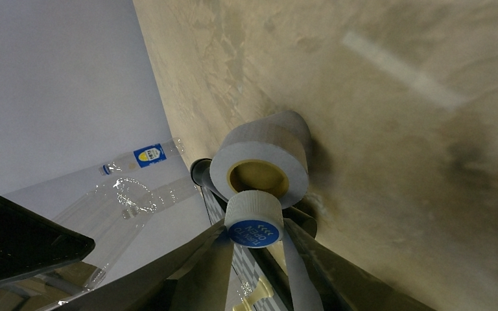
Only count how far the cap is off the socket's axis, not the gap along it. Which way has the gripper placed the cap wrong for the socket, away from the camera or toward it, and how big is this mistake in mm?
Away from the camera, 12 mm.
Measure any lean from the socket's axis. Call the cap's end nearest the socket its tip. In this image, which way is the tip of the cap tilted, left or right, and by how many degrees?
Left, 7 degrees
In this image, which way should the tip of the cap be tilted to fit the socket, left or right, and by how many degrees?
Right, 7 degrees
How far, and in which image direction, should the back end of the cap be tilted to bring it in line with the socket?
7° to the left
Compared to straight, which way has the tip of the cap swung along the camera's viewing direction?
Away from the camera
